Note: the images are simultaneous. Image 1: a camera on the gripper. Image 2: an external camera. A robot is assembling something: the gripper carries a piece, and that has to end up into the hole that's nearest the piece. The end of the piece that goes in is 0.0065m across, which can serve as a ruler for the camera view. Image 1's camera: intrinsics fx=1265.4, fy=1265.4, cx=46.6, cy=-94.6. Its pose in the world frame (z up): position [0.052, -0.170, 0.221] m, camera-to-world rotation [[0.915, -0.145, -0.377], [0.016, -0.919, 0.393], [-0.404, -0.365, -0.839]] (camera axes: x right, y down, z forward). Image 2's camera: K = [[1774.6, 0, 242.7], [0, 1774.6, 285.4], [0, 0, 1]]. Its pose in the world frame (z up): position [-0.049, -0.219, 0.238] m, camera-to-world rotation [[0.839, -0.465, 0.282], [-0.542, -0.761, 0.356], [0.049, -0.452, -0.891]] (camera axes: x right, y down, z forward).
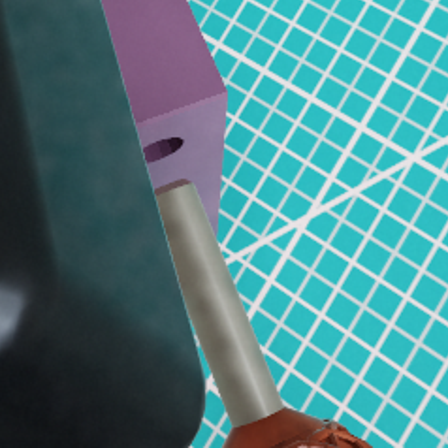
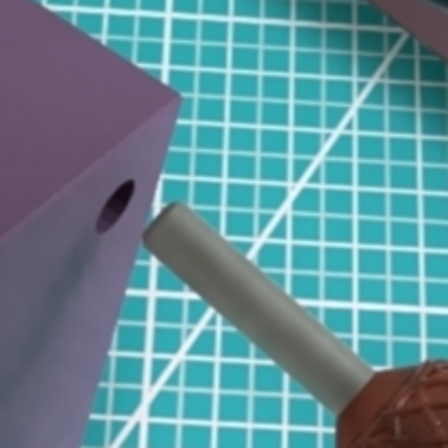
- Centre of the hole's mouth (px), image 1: (157, 150)
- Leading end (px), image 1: (166, 186)
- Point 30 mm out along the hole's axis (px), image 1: (250, 381)
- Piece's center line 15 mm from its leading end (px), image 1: (213, 304)
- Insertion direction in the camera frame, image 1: [-0.32, -0.80, 0.50]
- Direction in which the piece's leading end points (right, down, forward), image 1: [-0.35, -0.89, 0.30]
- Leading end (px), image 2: (157, 218)
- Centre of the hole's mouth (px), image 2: (115, 206)
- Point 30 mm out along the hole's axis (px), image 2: (338, 356)
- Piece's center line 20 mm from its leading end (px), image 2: (296, 341)
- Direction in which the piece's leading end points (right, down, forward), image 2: [-0.75, -0.66, 0.05]
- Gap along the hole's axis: 5.6 mm
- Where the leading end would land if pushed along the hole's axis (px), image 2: (115, 191)
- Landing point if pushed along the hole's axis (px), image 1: (150, 145)
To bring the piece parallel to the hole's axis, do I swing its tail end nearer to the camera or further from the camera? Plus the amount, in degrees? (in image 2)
10 deg nearer
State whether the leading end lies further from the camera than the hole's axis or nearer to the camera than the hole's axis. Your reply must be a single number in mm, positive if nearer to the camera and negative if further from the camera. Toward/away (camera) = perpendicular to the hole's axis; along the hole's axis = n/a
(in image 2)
+3.0
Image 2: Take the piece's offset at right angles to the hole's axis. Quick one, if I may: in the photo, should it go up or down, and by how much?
Down, 1.4 mm
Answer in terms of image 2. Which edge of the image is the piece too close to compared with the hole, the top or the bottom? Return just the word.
top
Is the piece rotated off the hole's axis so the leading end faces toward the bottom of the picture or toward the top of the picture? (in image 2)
Up
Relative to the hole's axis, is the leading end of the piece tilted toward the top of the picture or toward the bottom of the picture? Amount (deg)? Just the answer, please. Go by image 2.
8 deg up
